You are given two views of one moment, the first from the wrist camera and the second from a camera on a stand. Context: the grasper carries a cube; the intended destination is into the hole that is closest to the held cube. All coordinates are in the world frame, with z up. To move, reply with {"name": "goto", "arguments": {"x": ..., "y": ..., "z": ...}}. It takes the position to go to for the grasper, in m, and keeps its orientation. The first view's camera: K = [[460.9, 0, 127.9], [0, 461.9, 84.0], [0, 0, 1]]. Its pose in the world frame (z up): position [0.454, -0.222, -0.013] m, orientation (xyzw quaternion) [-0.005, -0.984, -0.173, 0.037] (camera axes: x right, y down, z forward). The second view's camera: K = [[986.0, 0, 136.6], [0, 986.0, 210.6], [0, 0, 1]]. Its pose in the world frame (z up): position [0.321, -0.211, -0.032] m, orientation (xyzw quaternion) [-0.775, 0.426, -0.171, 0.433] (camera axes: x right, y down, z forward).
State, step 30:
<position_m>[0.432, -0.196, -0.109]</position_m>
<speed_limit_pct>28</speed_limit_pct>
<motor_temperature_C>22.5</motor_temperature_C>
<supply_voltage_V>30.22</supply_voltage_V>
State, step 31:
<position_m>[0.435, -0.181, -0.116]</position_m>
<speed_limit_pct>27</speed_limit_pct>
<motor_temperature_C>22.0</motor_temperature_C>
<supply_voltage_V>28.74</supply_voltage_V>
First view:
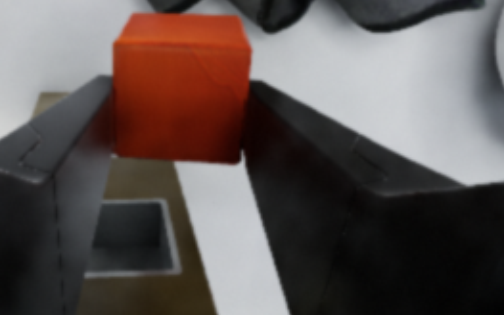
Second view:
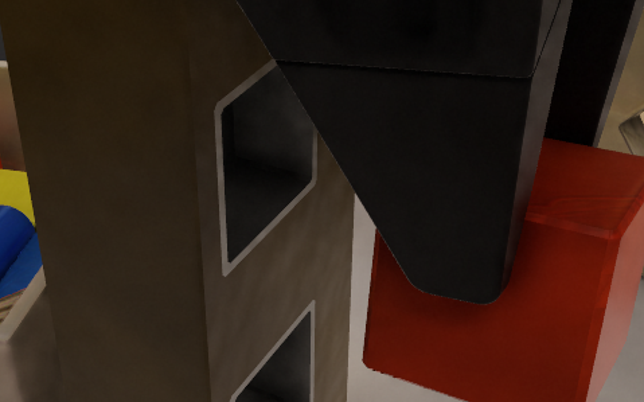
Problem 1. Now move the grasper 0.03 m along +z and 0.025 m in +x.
{"name": "goto", "arguments": {"x": 0.460, "y": -0.181, "z": -0.086}}
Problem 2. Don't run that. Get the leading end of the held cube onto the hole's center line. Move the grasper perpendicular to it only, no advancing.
{"name": "goto", "arguments": {"x": 0.452, "y": -0.181, "z": -0.119}}
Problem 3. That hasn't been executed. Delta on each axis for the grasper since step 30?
[0.003, 0.015, -0.007]
